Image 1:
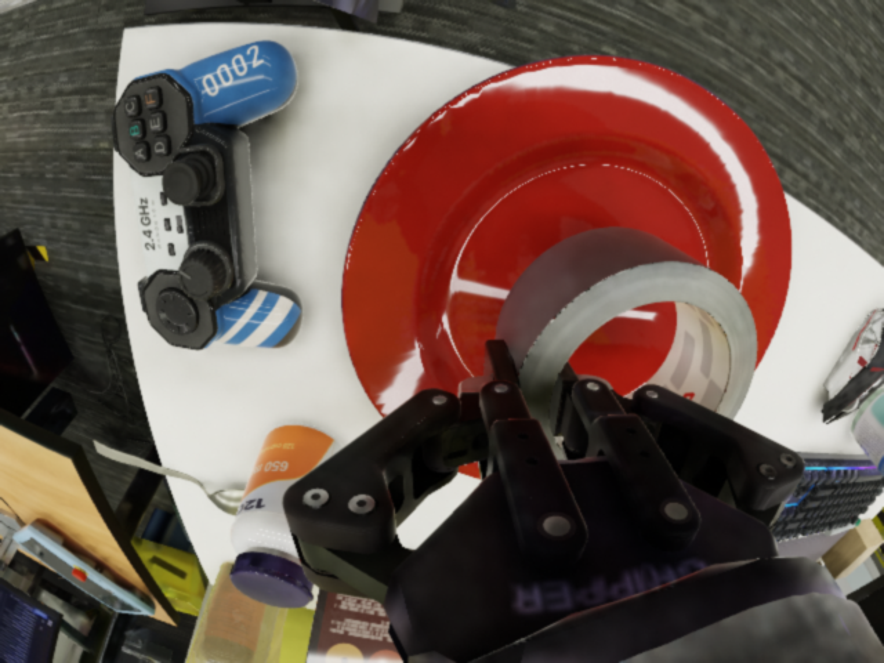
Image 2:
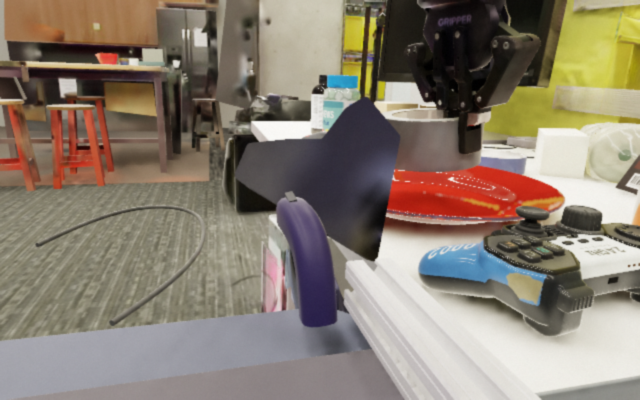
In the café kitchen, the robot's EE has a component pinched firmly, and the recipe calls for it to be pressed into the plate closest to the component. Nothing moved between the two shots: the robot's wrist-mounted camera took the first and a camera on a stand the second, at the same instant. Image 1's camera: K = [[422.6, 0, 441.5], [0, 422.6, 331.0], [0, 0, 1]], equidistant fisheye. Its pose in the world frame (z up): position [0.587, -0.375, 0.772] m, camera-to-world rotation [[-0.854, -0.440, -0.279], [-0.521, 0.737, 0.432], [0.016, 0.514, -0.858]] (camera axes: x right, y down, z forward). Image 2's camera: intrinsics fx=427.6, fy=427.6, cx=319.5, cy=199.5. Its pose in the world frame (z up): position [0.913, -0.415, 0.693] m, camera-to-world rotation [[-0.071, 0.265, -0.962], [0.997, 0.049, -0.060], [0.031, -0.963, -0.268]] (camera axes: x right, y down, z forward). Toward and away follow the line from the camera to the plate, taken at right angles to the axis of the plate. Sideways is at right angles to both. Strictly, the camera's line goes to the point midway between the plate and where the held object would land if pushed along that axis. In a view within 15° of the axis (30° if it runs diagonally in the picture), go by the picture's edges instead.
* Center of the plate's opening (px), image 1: x=597, y=327
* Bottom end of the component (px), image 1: x=605, y=337
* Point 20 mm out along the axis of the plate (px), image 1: x=610, y=348
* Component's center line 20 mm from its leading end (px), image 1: x=622, y=359
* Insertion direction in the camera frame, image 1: [-0.02, -0.51, 0.86]
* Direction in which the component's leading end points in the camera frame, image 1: [-0.01, -0.44, 0.90]
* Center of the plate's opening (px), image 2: x=428, y=180
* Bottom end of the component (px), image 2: x=427, y=159
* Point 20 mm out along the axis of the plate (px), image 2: x=430, y=161
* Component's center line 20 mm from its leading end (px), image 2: x=428, y=140
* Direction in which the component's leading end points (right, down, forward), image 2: [0.05, 0.95, 0.31]
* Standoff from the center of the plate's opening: 23.7 mm
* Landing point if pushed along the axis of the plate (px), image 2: x=425, y=182
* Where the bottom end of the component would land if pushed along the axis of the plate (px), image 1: x=590, y=312
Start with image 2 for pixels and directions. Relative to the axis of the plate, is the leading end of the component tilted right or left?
Right
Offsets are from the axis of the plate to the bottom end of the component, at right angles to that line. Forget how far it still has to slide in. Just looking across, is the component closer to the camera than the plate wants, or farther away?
closer
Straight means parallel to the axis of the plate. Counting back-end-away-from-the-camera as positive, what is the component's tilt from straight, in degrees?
-4 degrees
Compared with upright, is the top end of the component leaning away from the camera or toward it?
toward
